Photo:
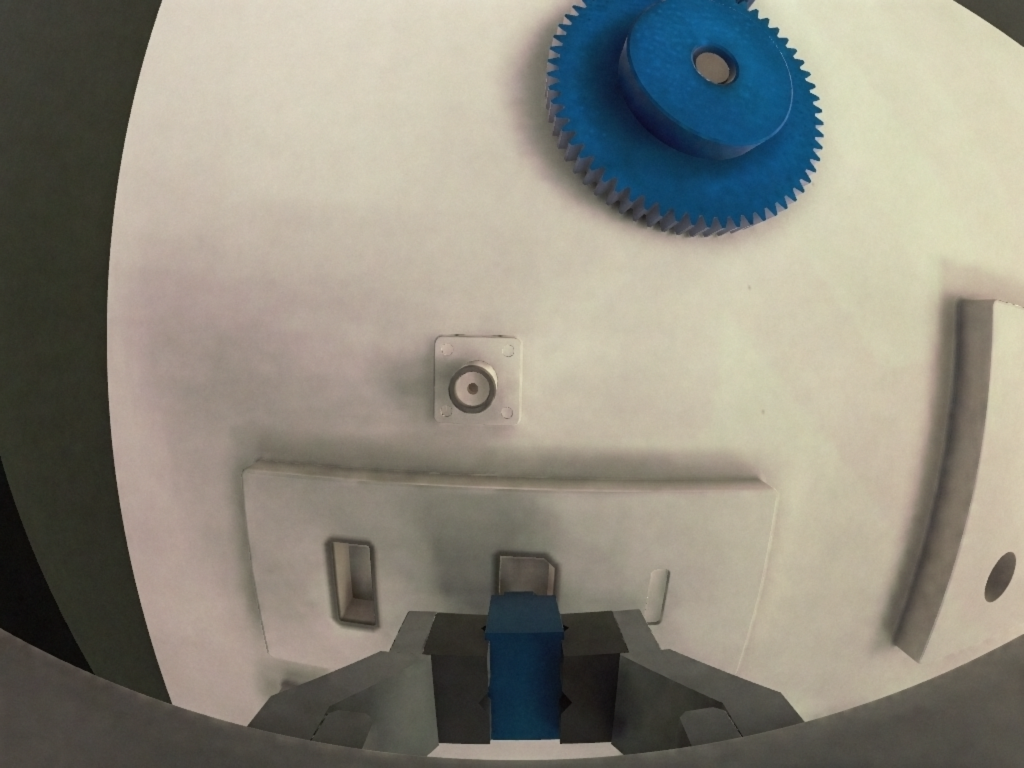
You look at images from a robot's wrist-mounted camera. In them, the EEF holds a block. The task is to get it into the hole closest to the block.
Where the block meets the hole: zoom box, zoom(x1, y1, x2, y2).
zoom(380, 478, 670, 768)
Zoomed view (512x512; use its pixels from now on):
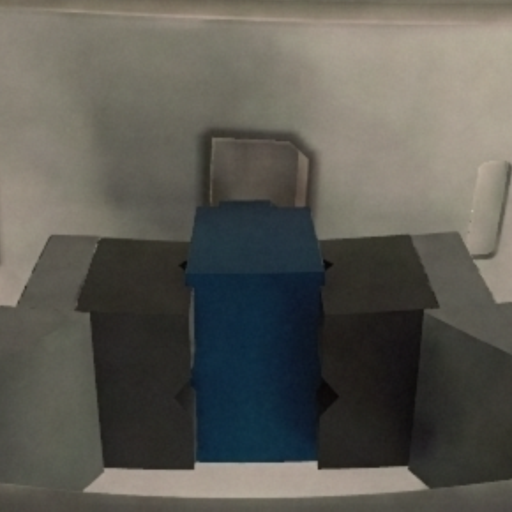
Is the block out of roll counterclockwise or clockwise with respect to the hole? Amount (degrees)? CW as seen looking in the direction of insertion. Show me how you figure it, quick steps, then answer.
Across its leading end, its midline runs from (220,265) to (288,263)
Matched to the hole, that would run from (220,263) to (288,265)
So it's rolled about 3° counterclockwise
Answer: 3 deg counterclockwise
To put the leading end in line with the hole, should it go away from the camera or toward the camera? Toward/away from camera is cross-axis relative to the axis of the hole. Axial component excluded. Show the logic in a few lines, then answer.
Leading end at (254,264), hole at (257,213)
Gap along the axis ≈ 4.6 mm
Pushed straight in, it lands at (253,243)
Its miss has a component of 30.4 px away from the camera
Scale that way ≈ 6.89 px/mm
Offset = 30.4 / 6.89 = 4.4 mm
Answer: Toward
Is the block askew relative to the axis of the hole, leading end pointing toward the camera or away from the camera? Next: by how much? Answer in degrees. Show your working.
Leading end at (254,264)
20 mm back along its center line: (257,345)
If it were straight, that would be at (257,374)
The difference has a component of 26.7 px toward the camera
At about 7.53 px/mm, that's 26.7 / 7.53 = 3.5 mm
Its back end leans asin(3.5 / 20) = 10° that way, so its leading end points away from the camera
Answer: 10 deg away
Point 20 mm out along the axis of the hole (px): (261,312)
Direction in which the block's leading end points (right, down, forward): [0.01, 0.07, 1.00]
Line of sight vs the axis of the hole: 31 deg
